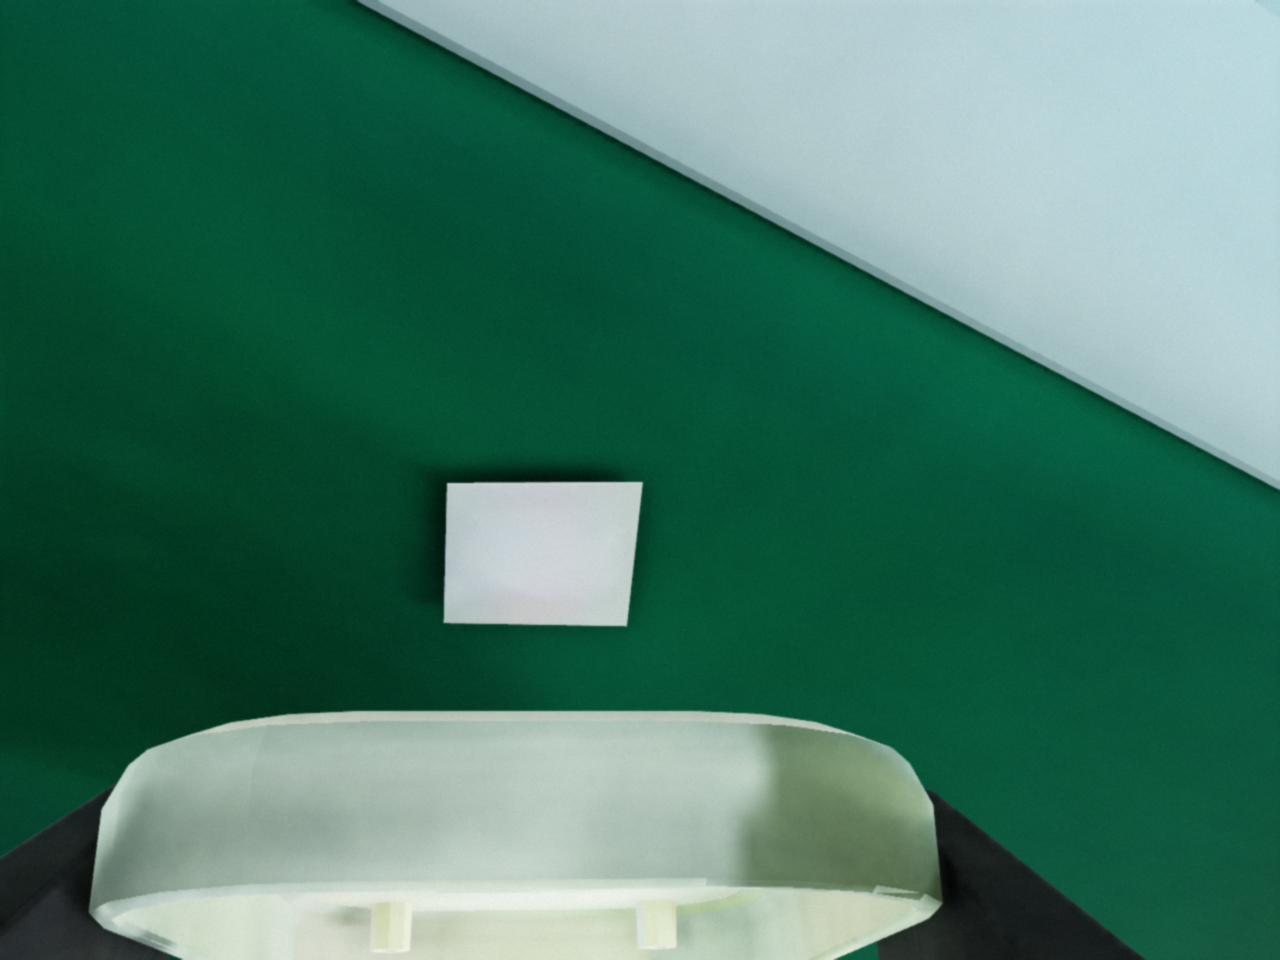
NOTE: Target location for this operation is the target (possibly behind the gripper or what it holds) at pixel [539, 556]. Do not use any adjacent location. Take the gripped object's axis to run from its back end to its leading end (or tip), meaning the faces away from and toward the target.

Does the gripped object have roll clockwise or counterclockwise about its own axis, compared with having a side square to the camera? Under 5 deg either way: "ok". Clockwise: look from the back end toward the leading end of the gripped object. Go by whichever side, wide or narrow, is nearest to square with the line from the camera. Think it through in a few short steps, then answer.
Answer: Across its leading end, its midline runs from (221, 835) to (821, 831)
Square to the camera, that would run from (221, 835) to (821, 831)
So it's rolled about 0°
Final answer: ok
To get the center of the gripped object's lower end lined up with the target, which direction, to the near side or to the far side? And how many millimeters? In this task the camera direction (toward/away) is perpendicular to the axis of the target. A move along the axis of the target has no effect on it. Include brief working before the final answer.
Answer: Leading end at (525, 833), target at (539, 556)
Gap along the axis ≈ 46.7 mm
Pushed straight on, it lands at (536, 509)
Its miss has a component of 47.8 px to the near side
Scale that way ≈ 6.54 px/mm
Offset = 47.8 / 6.54 = 7.3 mm
Final answer: far side, 7.3 mm
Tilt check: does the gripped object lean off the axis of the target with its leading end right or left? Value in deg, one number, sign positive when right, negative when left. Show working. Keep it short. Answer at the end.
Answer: Leading end at (525, 833)
10 mm back along its center line: (524, 950)
If it were straight, that would be at (523, 929)
The difference has a component of 2.1 px right
At about 11.65 px/mm, that's 2.1 / 11.65 = 0.2 mm
Its back end leans asin(0.2 / 10) = 1° that way, so its leading end points left
Final answer: -1
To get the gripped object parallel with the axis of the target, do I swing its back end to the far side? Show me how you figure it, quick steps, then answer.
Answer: If it were straight, the gripped object would be seen about 52° from end-on
It's seen about 81° from end-on
Its back end leans 81 - 52 = 29° to the far side, so its leading end points to the near side
Final answer: no
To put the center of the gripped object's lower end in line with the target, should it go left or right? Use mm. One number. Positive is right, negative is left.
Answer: 0.6
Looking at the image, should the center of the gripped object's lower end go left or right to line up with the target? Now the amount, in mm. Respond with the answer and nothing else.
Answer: right, 0.6 mm
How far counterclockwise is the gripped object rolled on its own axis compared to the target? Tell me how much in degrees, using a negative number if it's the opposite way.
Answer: 0
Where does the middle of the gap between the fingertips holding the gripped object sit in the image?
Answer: (529, 846)
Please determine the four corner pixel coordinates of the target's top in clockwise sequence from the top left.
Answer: (439, 479), (642, 485), (630, 627), (443, 624)
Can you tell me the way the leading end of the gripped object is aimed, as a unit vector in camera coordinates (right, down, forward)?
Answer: [-0.02, -0.92, 0.39]
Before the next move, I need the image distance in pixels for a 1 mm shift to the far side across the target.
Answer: 6.4
